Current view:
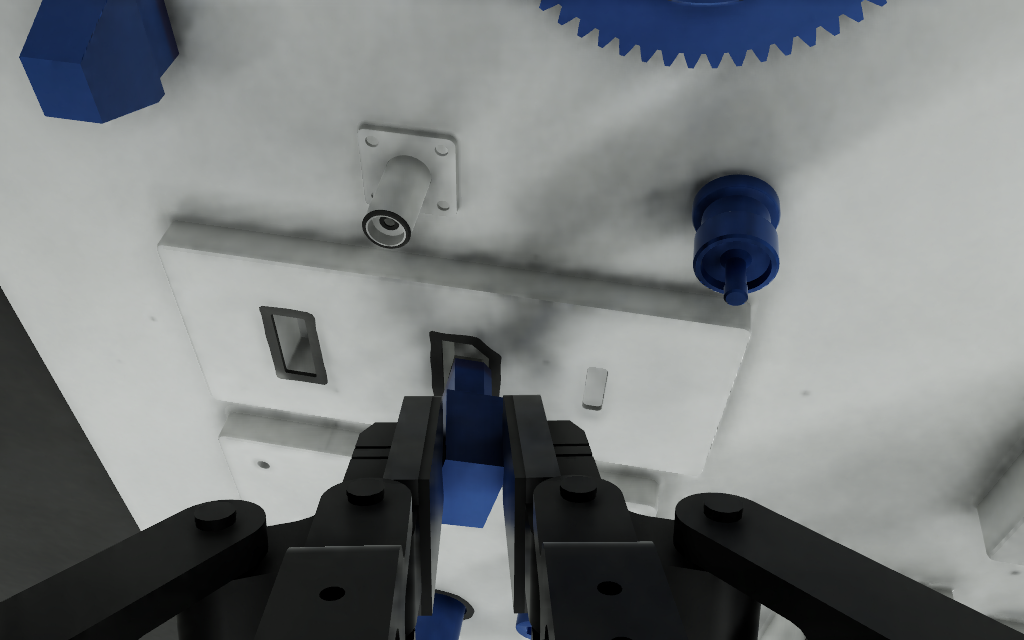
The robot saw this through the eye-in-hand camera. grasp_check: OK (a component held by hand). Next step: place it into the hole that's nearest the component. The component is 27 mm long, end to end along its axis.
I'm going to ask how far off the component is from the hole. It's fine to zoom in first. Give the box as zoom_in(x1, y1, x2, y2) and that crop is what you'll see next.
zoom_in(290, 290, 520, 520)
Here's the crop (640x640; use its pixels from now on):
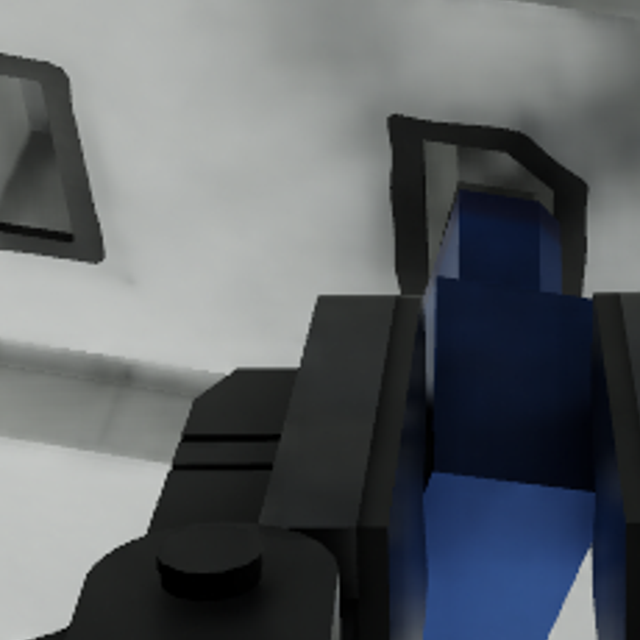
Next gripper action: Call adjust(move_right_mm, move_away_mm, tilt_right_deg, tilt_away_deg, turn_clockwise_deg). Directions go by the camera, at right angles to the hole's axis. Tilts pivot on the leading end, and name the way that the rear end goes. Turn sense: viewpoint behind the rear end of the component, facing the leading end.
adjust(-0.7, -0.4, -11, 4, 0)
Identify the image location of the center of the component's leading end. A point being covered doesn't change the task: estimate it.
x=487, y=269
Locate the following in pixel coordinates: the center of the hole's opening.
x=487, y=229
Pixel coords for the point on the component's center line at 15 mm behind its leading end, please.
x=487, y=432
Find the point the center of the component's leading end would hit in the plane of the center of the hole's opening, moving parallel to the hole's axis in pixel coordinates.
x=496, y=234
